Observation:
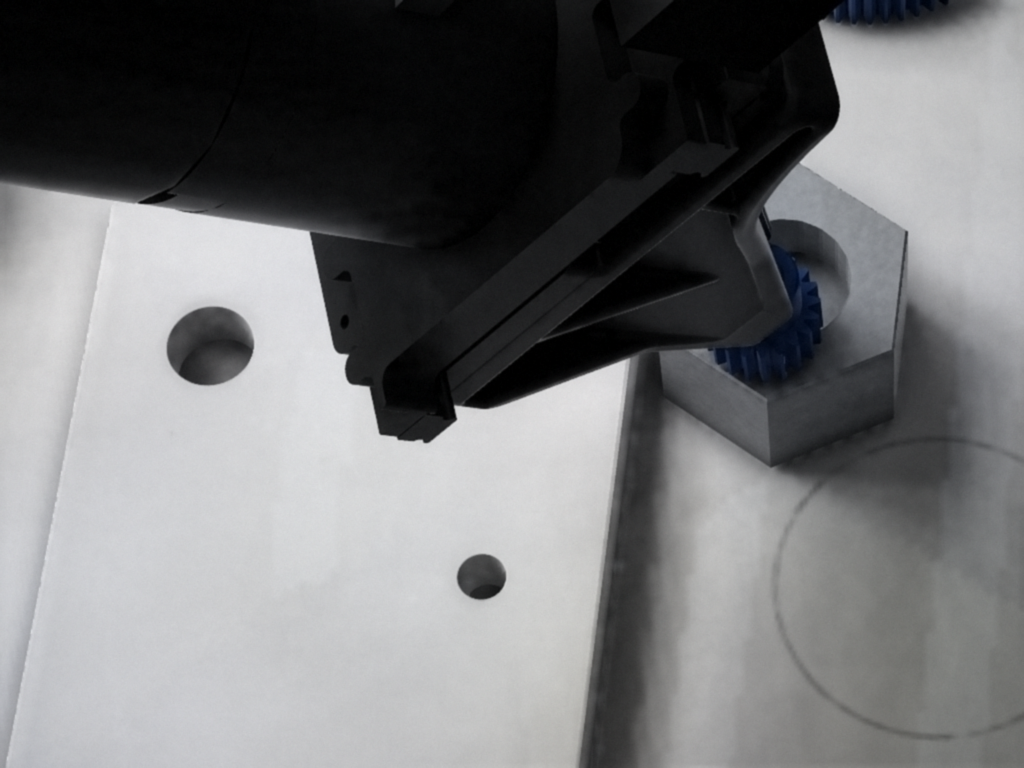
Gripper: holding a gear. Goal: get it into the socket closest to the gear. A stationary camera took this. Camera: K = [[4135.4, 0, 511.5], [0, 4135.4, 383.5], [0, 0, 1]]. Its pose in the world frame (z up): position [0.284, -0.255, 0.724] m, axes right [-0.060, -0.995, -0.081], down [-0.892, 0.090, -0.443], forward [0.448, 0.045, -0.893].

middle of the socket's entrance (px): [782, 279]
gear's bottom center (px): [763, 328]
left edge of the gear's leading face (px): [704, 333]
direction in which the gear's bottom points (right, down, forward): [0.11, 0.42, 0.90]
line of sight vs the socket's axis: 27.8 deg
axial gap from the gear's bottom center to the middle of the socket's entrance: 1.9 mm
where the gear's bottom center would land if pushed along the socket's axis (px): [763, 333]

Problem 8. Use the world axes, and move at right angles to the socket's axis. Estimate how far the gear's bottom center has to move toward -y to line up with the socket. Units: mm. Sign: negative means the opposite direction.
4.5

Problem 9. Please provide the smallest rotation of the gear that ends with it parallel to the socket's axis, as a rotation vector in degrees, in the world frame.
[2, 1, 0]

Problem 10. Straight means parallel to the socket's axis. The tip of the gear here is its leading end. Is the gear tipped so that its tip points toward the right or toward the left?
Its tip points toward the right.

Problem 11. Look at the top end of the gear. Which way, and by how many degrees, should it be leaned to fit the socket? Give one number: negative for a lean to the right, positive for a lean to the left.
-2.0°

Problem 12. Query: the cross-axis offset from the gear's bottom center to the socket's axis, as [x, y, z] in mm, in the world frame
[11.1, -4.5, 0.0]

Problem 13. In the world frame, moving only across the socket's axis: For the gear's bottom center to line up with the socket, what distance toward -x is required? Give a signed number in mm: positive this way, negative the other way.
-11.1

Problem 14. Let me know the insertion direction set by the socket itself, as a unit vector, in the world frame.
[0.00, 0.00, -1.00]

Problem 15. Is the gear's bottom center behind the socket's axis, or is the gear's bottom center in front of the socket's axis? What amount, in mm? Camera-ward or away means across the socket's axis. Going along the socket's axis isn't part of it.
in front, 11.2 mm

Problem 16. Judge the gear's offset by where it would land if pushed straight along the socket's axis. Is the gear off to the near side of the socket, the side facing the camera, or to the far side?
near
